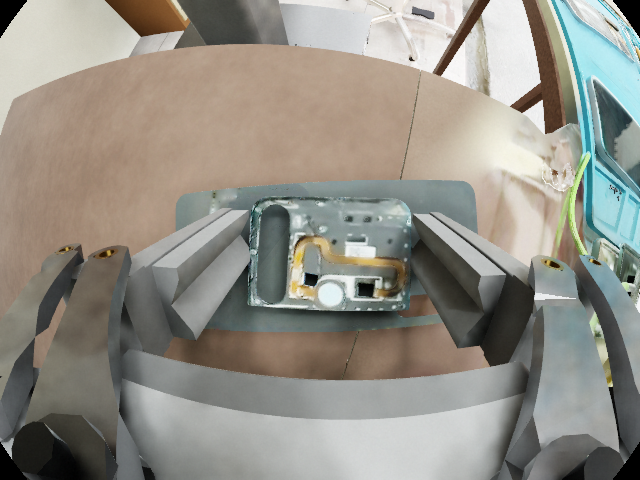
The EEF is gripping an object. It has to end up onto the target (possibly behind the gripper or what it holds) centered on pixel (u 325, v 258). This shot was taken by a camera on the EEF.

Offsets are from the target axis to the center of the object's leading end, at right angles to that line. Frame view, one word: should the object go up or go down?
down
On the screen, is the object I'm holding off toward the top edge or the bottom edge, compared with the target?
top
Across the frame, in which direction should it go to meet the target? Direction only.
left
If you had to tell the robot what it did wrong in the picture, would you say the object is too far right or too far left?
I'd say it's too far right.
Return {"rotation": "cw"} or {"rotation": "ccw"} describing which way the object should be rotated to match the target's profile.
{"rotation": "ccw"}
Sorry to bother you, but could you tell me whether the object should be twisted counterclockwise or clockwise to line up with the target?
Counterclockwise
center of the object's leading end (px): (329, 253)
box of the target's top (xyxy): [175, 180, 476, 327]
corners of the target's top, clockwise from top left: (175, 194), (474, 180), (476, 318), (183, 327)
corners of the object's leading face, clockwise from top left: (252, 197), (409, 200), (408, 309), (248, 305)
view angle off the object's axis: 1°
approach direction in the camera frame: [0.05, 0.00, 1.00]
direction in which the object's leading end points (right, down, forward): [0.05, 0.07, 1.00]
